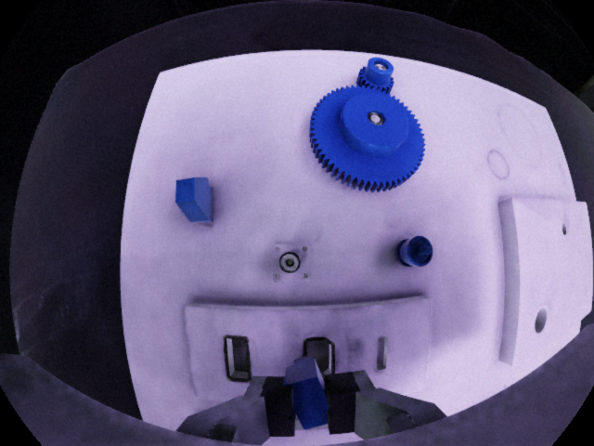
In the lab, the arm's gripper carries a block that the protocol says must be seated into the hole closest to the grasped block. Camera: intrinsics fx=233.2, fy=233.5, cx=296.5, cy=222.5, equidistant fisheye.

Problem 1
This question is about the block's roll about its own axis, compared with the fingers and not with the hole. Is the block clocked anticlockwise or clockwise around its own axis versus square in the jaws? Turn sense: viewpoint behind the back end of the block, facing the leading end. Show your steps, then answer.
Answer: Across its leading end, its midline runs from (299, 375) to (316, 369)
Square in the fingers, that would run from (299, 373) to (317, 372)
So it's rolled about 17° anticlockwise
Answer: anticlockwise

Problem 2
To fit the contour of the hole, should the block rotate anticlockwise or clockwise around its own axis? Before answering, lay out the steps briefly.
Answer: Across its leading end, its midline runs from (299, 375) to (316, 369)
Matched to the hole, that would run from (299, 372) to (317, 372)
So it's rolled about 18° anticlockwise
Answer: clockwise

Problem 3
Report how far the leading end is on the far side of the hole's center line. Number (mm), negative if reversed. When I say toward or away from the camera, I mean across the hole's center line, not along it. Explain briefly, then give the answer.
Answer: Leading end at (308, 372), hole at (319, 361)
Gap along the axis ≈ 2.7 mm
Pushed straight in, it lands at (308, 370)
Its miss has a component of 7.5 px further from the camera
Scale that way ≈ 1.93 px/mm
Offset = 7.5 / 1.93 = 3.9 mm
Answer: +3.9

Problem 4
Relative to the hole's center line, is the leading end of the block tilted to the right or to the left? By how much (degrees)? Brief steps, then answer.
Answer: Leading end at (308, 372)
20 mm back along its center line: (309, 395)
If it were straight, that would be at (309, 395)
The difference has a component of 0.4 px to the left
At about 2.83 px/mm, that's 0.4 / 2.83 = 0.1 mm
Its back end leans asin(0.1 / 20) = 0° that way
Answer: 0 deg

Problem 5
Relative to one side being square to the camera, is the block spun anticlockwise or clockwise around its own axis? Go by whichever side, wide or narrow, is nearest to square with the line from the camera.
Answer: anticlockwise
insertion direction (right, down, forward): [0.02, 0.18, 0.98]
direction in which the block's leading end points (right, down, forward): [0.03, 0.17, 0.98]
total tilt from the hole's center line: 0 deg
